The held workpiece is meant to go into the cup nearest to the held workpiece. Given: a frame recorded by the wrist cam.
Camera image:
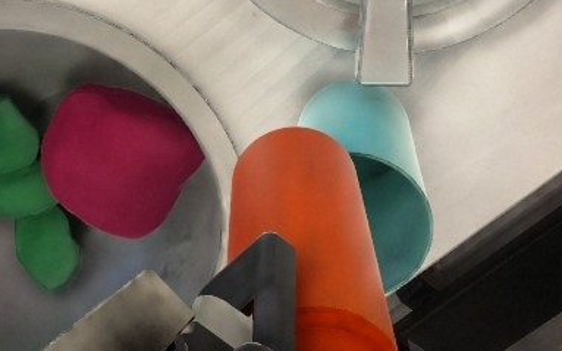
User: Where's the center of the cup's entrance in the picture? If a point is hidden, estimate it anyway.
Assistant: (349, 228)
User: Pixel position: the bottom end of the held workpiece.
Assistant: (294, 182)
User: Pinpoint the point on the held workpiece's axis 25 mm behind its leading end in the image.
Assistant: (298, 229)
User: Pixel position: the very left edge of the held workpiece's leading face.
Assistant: (231, 178)
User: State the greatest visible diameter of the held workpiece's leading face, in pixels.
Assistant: 125
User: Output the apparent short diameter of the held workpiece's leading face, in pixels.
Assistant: 111
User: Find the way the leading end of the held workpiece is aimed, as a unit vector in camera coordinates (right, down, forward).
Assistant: [-0.05, -0.33, 0.94]
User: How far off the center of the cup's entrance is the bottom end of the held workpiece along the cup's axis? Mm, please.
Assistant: 6.0 mm
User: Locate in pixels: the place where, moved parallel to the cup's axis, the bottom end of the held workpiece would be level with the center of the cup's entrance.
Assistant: (296, 172)
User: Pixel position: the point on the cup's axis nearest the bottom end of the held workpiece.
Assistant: (348, 239)
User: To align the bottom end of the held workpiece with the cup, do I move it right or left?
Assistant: Right
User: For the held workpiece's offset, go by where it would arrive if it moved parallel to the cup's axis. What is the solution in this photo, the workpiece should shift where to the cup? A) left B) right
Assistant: B
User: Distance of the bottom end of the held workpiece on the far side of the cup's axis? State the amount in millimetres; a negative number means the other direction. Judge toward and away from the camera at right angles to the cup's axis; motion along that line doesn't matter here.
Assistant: -15.8
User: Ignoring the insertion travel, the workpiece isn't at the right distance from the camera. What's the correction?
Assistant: Move it farther from the camera.
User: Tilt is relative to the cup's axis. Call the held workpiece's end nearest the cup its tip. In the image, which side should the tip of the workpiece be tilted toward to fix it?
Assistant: Right
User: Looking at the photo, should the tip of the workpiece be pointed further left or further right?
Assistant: It should be pointed further right.
